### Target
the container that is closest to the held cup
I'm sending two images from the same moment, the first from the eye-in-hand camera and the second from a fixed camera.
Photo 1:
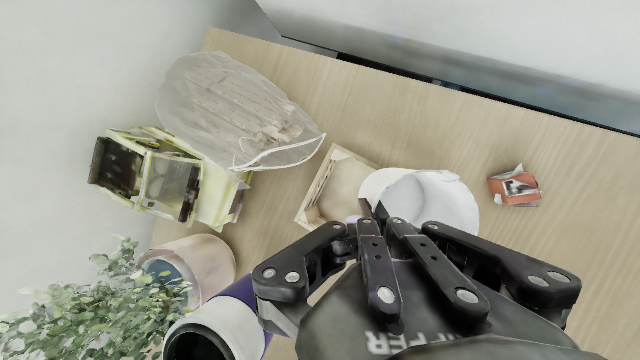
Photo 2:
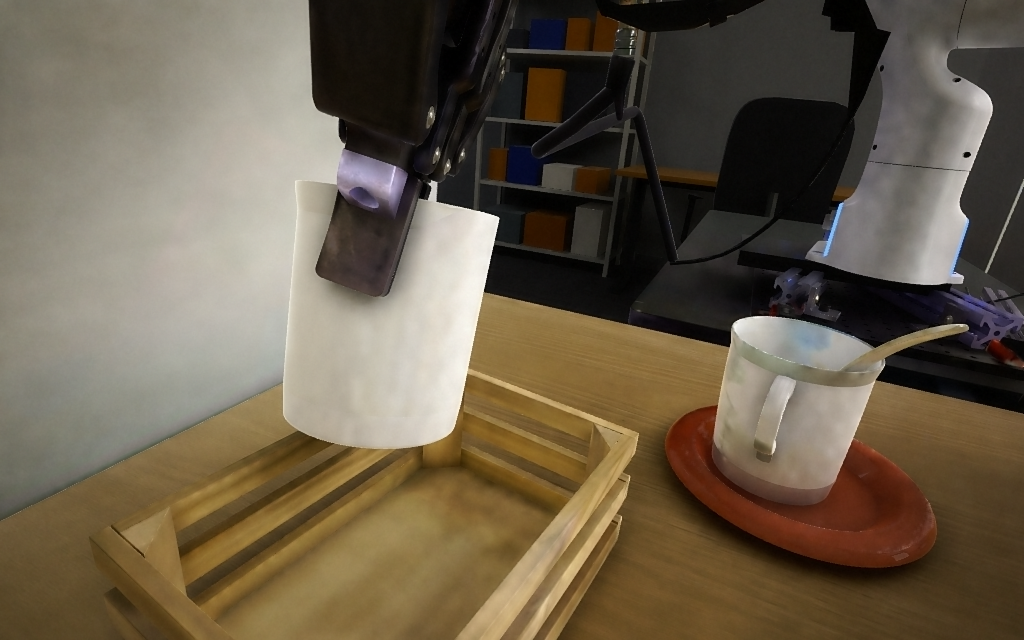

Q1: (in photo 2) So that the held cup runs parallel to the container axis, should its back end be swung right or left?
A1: Left
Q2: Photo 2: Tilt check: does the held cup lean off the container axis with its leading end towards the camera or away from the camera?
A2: Towards
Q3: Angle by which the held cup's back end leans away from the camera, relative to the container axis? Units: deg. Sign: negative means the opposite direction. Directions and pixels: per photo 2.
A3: 11
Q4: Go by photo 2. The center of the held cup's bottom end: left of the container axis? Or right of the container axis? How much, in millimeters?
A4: 17 mm left
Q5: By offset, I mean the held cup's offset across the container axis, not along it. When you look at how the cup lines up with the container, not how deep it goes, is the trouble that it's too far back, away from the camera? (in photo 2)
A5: Yes
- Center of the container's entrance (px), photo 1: (370, 215)
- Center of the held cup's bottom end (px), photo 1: (388, 197)
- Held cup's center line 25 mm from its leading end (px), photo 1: (396, 203)
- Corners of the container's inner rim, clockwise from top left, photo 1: (334, 147), (459, 212), (408, 288), (297, 219)
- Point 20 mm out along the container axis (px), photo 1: (370, 220)
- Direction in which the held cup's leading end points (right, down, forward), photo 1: [0.04, -0.13, 0.99]
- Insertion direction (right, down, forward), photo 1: [0.25, -0.05, 0.97]
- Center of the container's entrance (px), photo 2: (419, 474)
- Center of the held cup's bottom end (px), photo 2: (372, 414)
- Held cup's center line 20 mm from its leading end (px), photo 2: (379, 365)
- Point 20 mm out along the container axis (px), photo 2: (421, 426)
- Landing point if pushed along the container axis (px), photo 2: (373, 438)
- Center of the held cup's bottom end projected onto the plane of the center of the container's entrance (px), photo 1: (387, 196)
